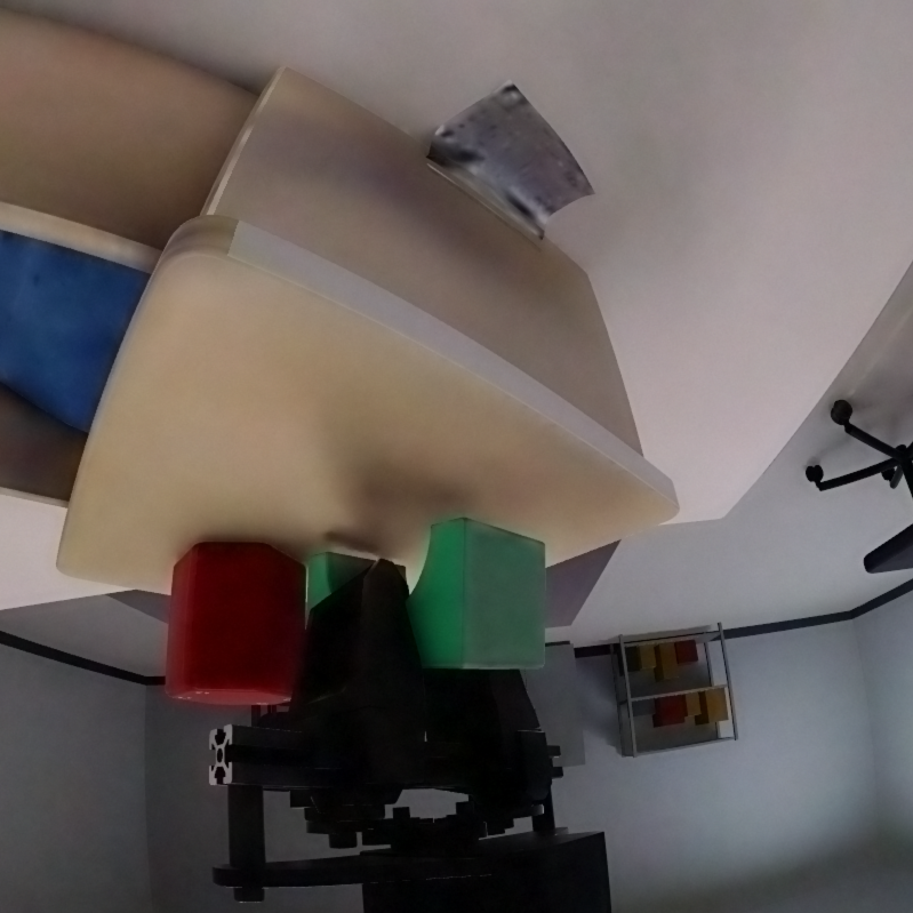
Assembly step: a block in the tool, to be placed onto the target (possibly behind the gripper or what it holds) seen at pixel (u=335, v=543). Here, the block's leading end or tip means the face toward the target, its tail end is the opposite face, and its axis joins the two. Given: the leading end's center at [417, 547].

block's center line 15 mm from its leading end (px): [415, 606]
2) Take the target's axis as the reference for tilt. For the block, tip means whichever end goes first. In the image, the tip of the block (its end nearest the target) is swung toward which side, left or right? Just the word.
right
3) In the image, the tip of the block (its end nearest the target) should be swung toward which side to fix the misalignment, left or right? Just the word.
left
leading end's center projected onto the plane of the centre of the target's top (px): [415, 515]
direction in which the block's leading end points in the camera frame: [0.02, -0.99, 0.15]
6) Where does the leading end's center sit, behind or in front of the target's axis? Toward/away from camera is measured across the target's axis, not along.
in front
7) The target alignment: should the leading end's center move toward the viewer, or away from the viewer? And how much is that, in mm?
17 mm away
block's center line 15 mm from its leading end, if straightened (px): [420, 604]
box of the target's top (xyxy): [53, 220, 690, 629]
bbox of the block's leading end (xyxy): [307, 513, 547, 569]
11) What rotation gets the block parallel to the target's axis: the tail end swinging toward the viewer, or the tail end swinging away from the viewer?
toward
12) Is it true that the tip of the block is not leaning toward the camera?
No
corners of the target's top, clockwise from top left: [175, 220], [690, 517], [380, 629], [53, 575]
